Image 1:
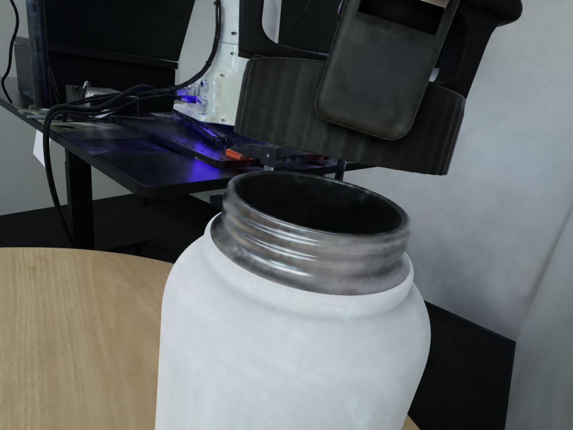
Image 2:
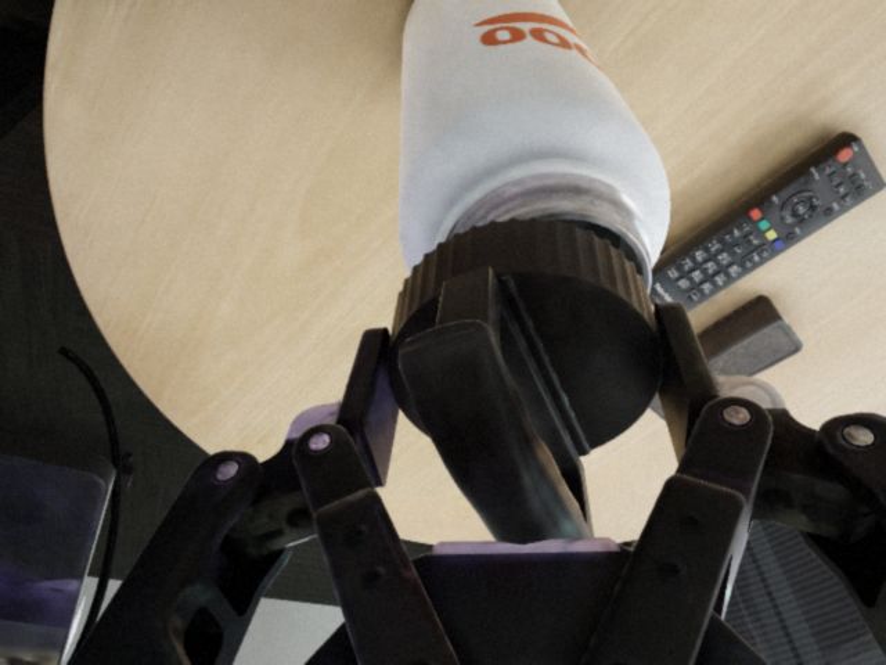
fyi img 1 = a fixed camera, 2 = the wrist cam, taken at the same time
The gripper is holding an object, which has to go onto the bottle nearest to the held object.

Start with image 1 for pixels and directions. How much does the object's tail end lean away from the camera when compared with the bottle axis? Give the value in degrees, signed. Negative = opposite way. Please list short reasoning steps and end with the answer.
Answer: If it were straight, the object would be seen about 81° from end-on
It's seen about 87° from end-on
Its tail end leans 87 - 81 = 6° farther from the camera, so its leading end points closer to the camera
Final answer: +6
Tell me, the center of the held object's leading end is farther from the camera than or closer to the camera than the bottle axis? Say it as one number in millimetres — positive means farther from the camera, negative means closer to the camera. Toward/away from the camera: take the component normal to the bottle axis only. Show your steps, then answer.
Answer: Image 1: leading end at [337, 151], bottle at [319, 196]
Image 2: leading end at [519, 325], bottle at [552, 299]
Let g be the gap along the axis, d the offset away from image 1's camera, and s the offset to the right in image 1
s ≈ 2.7 mm
In image 1 it looks 15.7 mm out along the axis: 0.96 g + 0.29 d = 15.7
In image 2 it looks -10.2 mm across the axis (right is positive): -0.98 d + 0.21 s = -10.2
Solving: g = 13.0 mm, d = 11.0 mm
Final answer: +11.0
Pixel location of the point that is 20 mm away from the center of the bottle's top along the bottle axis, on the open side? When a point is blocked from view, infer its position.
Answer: [332, 132]
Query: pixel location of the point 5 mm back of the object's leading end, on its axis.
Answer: [340, 136]
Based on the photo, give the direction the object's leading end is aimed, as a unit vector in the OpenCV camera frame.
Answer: [-0.18, 0.95, 0.25]
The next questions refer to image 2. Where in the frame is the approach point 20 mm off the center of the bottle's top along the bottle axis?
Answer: [565, 345]
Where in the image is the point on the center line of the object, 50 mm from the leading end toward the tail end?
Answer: [527, 480]
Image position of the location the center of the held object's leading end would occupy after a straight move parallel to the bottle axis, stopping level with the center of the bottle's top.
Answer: [513, 296]
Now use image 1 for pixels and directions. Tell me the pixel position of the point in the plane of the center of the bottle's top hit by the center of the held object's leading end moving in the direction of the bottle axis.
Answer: [329, 188]
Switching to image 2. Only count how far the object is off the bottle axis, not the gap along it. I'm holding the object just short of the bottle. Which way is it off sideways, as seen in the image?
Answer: Left.
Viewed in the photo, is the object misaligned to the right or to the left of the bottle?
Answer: Left
